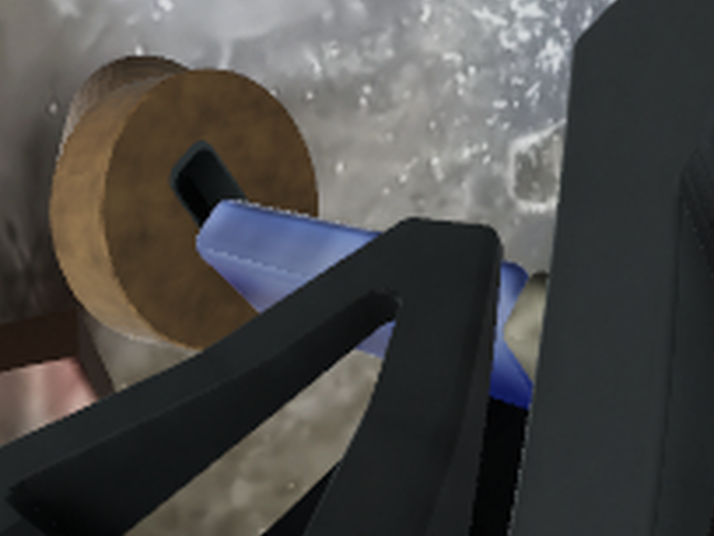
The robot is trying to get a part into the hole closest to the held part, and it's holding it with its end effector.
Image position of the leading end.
(241, 258)
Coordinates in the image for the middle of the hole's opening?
(221, 209)
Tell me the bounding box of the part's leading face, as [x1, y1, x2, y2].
[191, 201, 287, 312]
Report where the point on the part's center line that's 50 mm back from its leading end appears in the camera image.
(478, 329)
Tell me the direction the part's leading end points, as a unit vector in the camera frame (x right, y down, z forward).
[-0.68, -0.22, 0.69]
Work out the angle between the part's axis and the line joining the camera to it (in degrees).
41°
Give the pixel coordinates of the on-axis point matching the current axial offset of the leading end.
(292, 208)
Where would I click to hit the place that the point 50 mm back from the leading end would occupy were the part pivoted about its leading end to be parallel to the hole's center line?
(487, 271)
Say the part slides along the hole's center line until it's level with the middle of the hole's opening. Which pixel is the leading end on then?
(171, 255)
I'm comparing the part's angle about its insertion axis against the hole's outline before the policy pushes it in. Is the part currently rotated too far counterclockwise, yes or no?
Yes.
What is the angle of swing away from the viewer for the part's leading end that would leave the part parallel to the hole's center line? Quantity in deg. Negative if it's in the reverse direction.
-1
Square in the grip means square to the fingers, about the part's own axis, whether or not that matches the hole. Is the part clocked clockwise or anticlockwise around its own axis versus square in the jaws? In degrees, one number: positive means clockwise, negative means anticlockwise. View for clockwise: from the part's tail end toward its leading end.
-8
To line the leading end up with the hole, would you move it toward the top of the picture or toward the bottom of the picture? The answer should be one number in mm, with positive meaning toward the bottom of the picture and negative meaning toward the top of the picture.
-8.9
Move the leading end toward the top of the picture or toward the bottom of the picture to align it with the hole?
up
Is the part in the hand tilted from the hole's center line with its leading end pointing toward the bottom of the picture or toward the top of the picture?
up
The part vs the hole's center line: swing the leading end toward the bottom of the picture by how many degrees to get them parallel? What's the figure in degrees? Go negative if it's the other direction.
9
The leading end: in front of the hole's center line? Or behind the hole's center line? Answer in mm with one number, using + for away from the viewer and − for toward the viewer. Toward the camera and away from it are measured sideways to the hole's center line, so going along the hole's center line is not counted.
-12.1
